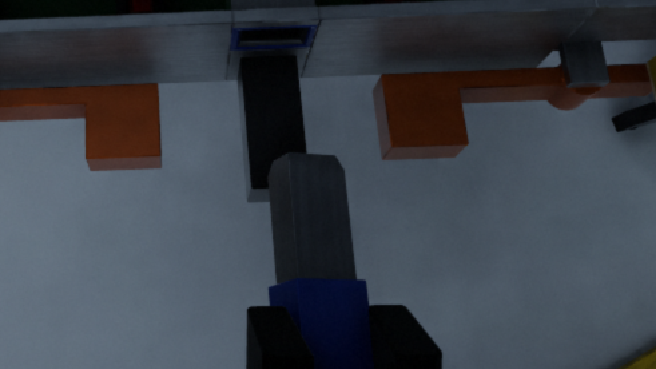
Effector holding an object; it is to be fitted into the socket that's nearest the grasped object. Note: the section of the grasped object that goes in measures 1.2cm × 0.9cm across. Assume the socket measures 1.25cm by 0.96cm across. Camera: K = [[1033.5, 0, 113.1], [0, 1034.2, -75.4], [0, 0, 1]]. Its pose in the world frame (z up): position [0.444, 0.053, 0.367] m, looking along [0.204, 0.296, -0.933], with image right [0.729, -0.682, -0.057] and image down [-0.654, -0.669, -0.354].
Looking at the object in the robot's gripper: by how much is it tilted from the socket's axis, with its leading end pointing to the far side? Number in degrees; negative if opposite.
+1
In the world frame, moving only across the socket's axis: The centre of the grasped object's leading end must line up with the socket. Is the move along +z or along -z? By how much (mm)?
2.4 mm -z
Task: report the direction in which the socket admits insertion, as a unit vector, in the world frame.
[0.66, 0.74, -0.09]
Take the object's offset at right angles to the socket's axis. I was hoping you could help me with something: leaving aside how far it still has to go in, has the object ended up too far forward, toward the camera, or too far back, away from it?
forward
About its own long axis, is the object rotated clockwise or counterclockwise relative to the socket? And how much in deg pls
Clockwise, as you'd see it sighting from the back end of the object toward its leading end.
21 deg clockwise
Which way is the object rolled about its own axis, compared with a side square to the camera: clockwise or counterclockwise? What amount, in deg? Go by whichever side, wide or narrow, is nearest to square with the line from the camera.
28 deg clockwise
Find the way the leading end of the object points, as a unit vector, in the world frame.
[0.67, 0.74, -0.10]
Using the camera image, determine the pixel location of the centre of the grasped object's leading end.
[304, 157]
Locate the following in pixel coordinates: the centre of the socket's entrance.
[273, 38]
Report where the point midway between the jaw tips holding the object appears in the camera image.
[325, 353]
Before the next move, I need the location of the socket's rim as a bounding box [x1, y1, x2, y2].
[239, 28, 307, 47]
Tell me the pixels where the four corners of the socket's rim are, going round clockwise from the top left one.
[242, 31], [307, 28], [302, 45], [239, 47]
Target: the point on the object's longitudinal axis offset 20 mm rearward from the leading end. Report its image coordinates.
[314, 266]
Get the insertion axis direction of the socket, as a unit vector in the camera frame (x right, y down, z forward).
[-0.02, -0.90, 0.44]
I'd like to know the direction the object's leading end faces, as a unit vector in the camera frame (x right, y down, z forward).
[-0.01, -0.90, 0.45]
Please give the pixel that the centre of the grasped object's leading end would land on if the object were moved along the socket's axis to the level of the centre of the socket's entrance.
[291, 33]
